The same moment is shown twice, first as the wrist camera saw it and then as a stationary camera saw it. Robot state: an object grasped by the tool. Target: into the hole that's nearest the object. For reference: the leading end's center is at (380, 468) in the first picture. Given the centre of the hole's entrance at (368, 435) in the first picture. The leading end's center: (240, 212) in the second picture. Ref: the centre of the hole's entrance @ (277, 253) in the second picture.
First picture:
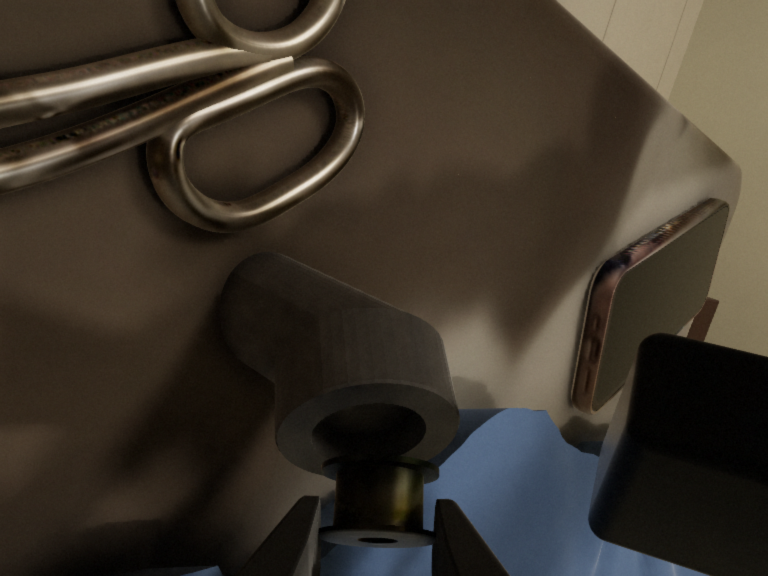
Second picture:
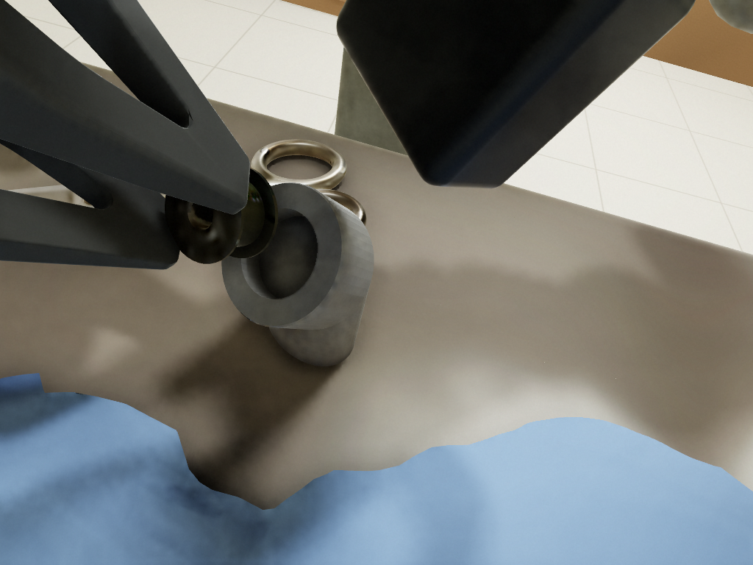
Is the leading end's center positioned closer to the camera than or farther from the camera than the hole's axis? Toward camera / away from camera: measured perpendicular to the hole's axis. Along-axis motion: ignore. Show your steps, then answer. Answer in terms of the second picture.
The second picture: leading end at (240, 212), hole at (277, 253)
The first picture: leading end at (380, 468), hole at (368, 435)
Let g be the gap along the axis, d the offset away from the second picture's camera, and s the offset downward in the second picture
s ≈ -6.0 mm
In the second picture it looks 10.3 mm out along the axis: 0.62 g + 0.79 d + 0.04 s = 10.3
In the first picture it looks 5.9 mm out along the axis: 0.87 g - 0.37 d + 0.33 s = 5.9
Solving: g = 11.0 mm, d = 4.7 mm
Answer: Farther
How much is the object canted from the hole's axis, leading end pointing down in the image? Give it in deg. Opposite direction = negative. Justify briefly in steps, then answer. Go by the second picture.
Leading end at (240, 212)
10 mm back along its center line: (206, 213)
If it were straight, that would be at (207, 198)
The difference has a component of 13.6 px down in the image
At about 4.94 px/mm, that's 13.6 / 4.94 = 2.8 mm
Its back end leans asin(2.8 / 10) = 16° that way, so its leading end points up in the image
Answer: -16
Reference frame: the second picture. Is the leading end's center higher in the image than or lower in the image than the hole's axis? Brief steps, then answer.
Leading end at (240, 212), hole at (277, 253)
Gap along the axis ≈ 11.1 mm
Pushed straight in, it lands at (271, 224)
Its miss has a component of 24.8 px up in the image
Scale that way ≈ 4.11 px/mm
Offset = 24.8 / 4.11 = 6.0 mm
Answer: Higher
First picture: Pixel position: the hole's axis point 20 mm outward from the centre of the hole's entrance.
(380, 537)
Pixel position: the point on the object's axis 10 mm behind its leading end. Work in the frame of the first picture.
(377, 529)
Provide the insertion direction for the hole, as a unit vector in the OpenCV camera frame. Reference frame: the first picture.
[-0.11, -0.74, 0.67]
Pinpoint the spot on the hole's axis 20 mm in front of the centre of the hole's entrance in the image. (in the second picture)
(217, 234)
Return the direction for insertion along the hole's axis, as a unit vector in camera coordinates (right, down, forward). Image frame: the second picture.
[0.40, 0.13, 0.91]
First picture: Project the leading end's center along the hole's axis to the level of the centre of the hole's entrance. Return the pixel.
(373, 413)
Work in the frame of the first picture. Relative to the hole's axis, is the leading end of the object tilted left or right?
Right
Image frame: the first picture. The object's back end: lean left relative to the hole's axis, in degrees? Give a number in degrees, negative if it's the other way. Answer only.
9
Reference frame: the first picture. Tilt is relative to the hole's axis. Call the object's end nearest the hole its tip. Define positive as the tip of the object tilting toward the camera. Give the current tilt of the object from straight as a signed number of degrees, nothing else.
14
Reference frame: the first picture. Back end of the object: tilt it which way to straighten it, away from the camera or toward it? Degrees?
Toward the camera, 14°
